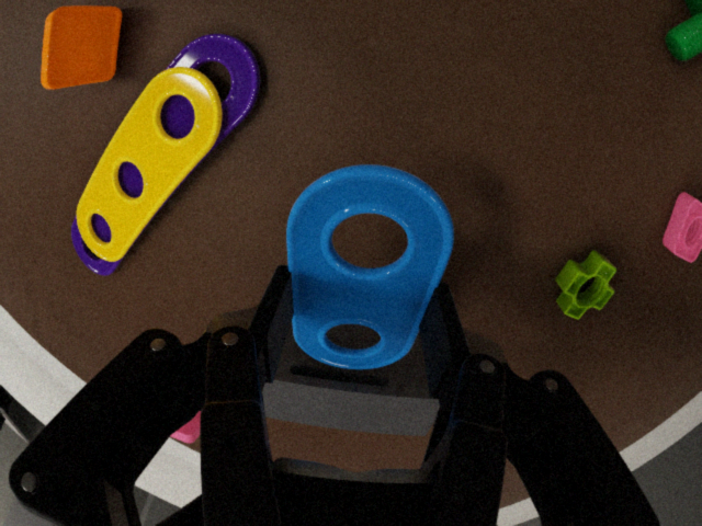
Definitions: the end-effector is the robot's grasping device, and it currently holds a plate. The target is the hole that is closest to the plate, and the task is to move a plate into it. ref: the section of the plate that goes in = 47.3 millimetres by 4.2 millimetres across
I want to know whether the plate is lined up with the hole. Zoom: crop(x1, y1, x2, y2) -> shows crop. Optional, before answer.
crop(180, 96, 610, 526)
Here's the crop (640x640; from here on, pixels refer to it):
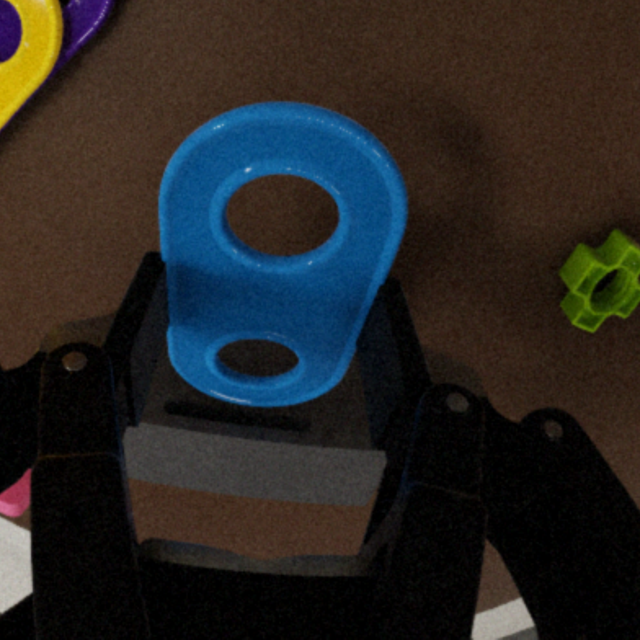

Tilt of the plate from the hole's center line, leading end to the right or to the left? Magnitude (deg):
0°

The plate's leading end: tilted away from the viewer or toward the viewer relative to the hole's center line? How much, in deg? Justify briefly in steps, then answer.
If it were straight, the plate would be seen about 40° from end-on
It's seen about 29° from end-on
Its back end leans 40 - 29 = 11° toward the viewer, so its leading end points away from the viewer
=> away, 11°

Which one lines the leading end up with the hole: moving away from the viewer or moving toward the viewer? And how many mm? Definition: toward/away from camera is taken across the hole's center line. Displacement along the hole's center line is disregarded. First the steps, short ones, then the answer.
Leading end at [250, 401], hole at [237, 417]
Gap along the axis ≈ 4.8 mm
Pushed straight in, it lands at [249, 410]
Its miss has a component of 8.2 px away from the viewer
Scale that way ≈ 2.31 px/mm
Offset = 8.2 / 2.31 = 3.5 mm
=> toward, 3.5 mm

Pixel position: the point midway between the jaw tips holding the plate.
[269, 287]

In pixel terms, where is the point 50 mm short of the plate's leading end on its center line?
[267, 305]

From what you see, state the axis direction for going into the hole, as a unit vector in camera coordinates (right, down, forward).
[-0.12, 0.84, 0.53]

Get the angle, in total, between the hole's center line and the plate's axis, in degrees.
11°

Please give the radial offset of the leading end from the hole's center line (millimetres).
4.9 mm
